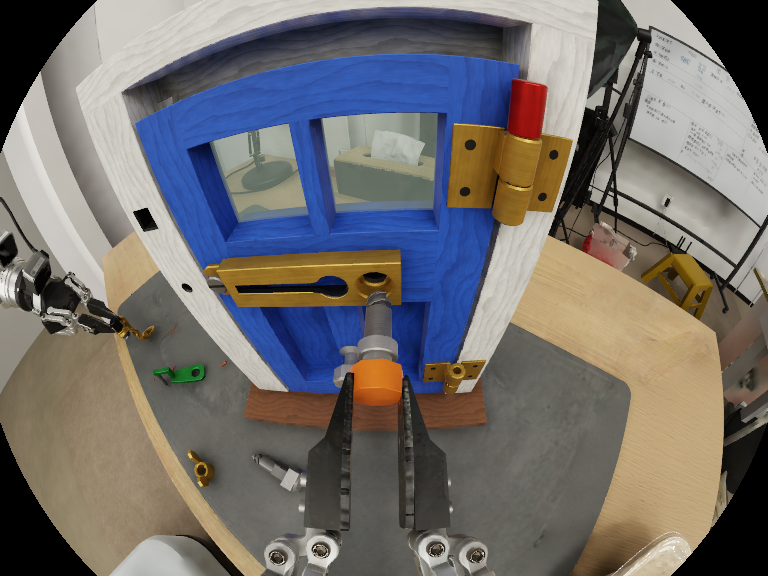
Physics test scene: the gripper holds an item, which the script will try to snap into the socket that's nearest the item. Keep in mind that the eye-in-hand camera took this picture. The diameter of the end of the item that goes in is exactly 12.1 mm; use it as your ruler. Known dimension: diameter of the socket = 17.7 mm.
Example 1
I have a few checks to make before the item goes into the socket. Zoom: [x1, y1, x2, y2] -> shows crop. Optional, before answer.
[320, 230, 440, 350]
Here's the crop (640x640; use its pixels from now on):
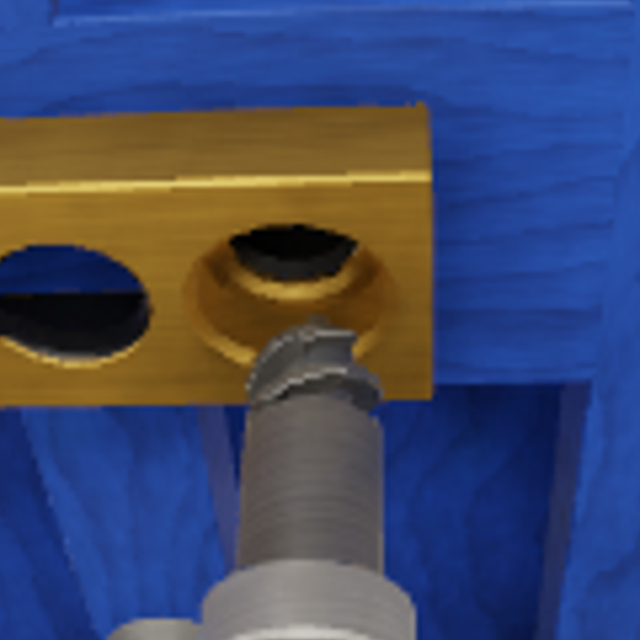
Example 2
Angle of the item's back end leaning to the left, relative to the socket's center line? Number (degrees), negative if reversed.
0
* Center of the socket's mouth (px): (290, 298)
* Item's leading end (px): (316, 320)
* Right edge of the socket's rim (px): (388, 302)
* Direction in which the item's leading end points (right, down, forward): [0.01, -0.74, 0.68]
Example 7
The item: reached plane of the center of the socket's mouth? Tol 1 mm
Yes
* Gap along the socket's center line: 0.4 mm
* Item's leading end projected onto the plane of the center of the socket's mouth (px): (316, 317)
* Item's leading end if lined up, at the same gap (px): (290, 302)
